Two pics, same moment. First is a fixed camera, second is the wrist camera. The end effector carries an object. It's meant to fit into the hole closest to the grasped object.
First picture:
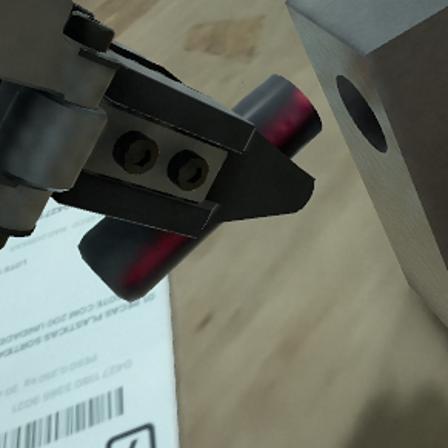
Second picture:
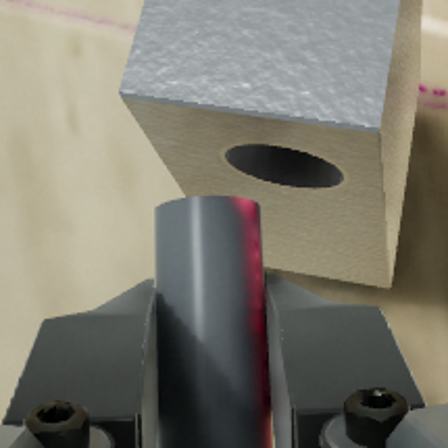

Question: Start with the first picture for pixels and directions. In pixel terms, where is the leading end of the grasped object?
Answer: [294, 104]
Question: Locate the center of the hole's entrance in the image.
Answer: [361, 114]
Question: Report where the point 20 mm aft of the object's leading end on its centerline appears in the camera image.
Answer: [221, 169]
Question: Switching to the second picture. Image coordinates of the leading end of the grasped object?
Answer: [207, 209]
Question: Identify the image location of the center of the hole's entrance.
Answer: [283, 167]
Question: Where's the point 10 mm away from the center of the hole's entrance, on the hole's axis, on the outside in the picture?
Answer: [271, 231]
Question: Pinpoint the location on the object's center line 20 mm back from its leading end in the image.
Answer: [211, 354]
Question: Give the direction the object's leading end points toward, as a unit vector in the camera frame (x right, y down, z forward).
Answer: [-0.04, -0.91, 0.41]
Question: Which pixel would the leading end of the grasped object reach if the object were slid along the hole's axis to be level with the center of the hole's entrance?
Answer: [221, 148]
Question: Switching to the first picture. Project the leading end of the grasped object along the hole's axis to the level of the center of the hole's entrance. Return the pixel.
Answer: [333, 80]
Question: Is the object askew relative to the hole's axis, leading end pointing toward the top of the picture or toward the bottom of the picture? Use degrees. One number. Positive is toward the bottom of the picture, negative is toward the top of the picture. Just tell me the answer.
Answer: -11
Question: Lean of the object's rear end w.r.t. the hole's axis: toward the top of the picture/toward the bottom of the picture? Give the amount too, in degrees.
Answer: 11 degrees down
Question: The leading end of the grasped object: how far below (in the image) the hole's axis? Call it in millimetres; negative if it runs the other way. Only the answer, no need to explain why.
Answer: -8.6
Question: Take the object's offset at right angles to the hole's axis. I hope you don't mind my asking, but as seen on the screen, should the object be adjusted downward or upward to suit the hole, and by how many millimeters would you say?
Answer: Downward, 8.6 mm
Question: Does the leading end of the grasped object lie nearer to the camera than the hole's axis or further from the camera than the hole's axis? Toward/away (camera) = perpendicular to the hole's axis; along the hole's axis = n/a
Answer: Further
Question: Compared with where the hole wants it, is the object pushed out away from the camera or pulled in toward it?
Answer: Pushed out
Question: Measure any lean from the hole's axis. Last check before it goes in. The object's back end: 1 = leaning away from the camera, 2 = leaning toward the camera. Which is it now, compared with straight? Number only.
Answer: 2
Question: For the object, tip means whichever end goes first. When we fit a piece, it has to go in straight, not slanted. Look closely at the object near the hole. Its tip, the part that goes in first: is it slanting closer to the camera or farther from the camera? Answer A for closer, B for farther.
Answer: B
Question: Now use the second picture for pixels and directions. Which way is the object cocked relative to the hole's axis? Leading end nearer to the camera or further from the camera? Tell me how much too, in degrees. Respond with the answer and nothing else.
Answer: 1 degree nearer
